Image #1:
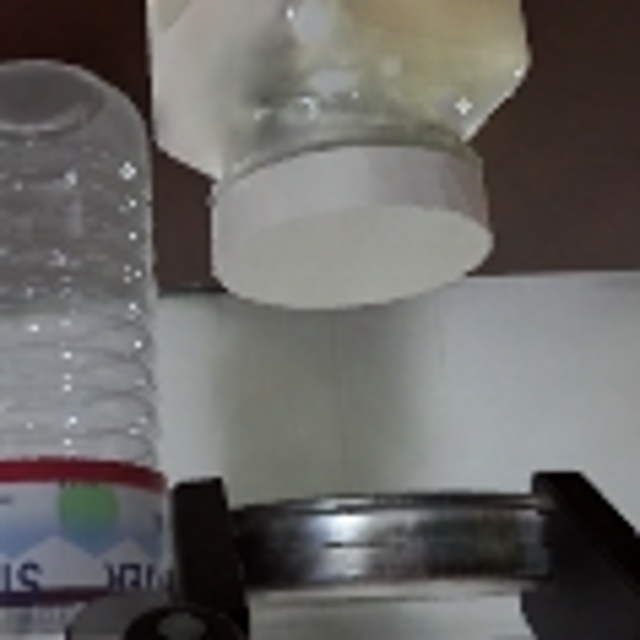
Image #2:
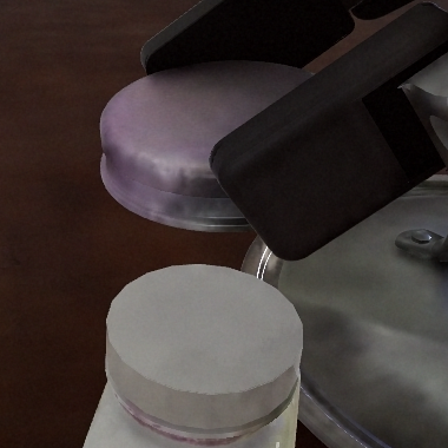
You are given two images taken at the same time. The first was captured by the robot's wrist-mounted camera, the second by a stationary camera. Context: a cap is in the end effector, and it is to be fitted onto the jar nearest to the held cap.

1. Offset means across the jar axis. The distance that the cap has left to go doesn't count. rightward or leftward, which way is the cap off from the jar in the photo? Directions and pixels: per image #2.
rightward
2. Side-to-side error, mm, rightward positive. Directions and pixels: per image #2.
1.8 mm
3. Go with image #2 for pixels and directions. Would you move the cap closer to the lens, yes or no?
Yes
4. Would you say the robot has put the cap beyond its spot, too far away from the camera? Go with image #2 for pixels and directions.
Yes
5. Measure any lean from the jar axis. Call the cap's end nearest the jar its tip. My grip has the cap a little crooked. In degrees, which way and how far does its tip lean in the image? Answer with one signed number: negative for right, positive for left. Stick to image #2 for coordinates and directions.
-6°
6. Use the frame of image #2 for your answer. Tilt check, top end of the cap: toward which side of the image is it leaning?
Left
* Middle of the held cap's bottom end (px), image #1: [379, 508]
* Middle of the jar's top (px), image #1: [352, 262]
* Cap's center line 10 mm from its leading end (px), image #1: [383, 585]
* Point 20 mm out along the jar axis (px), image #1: [366, 399]
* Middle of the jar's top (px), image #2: [204, 322]
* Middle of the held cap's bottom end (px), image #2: [227, 162]
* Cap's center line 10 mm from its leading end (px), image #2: [226, 110]
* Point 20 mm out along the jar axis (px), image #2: [211, 238]
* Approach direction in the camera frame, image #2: [-0.02, 0.85, 0.52]
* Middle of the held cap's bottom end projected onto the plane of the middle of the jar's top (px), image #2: [213, 319]
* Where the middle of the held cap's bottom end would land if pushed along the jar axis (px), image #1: [352, 257]
